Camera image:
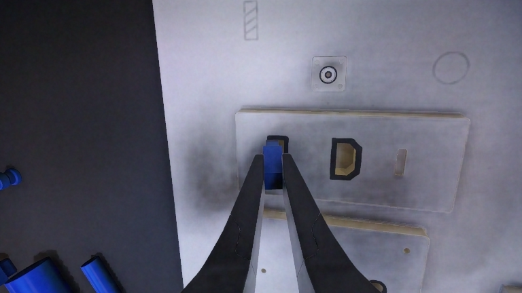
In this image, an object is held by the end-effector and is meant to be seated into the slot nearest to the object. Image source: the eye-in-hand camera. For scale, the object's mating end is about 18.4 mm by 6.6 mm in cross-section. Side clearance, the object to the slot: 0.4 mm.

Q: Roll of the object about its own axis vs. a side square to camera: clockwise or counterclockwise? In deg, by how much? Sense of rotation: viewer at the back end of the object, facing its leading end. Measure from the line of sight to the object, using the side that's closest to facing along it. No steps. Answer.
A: 2 degrees clockwise
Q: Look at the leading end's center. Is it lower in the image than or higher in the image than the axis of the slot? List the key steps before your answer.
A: Leading end at (272, 154), slot at (277, 156)
Gap along the axis ≈ 3.3 mm
Pushed straight in, it lands at (273, 152)
Its miss has a component of 3.5 px toward the top of the picture
Scale that way ≈ 1.67 px/mm
Offset = 3.5 / 1.67 = 2.1 mm
Answer: higher
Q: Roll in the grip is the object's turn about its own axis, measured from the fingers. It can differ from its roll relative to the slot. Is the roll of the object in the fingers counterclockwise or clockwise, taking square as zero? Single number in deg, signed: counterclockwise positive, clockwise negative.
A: 0
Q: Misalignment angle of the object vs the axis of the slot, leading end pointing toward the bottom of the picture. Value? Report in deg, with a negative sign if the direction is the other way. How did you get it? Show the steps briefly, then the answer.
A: Leading end at (272, 154)
20 mm back along its center line: (273, 174)
If it were straight, that would be at (264, 166)
The difference has a component of 8.2 px toward the bottom of the picture
At about 1.9 px/mm, that's 8.2 / 1.9 = 4.3 mm
Its back end leans asin(4.3 / 20) = 12° that way, so its leading end points toward the top of the picture
Answer: -12
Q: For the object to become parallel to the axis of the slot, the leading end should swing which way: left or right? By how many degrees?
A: 13 degrees right
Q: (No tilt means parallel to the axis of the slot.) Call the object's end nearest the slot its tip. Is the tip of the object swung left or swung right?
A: It's swung left.
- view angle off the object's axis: 30 degrees
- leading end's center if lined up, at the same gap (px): (276, 158)
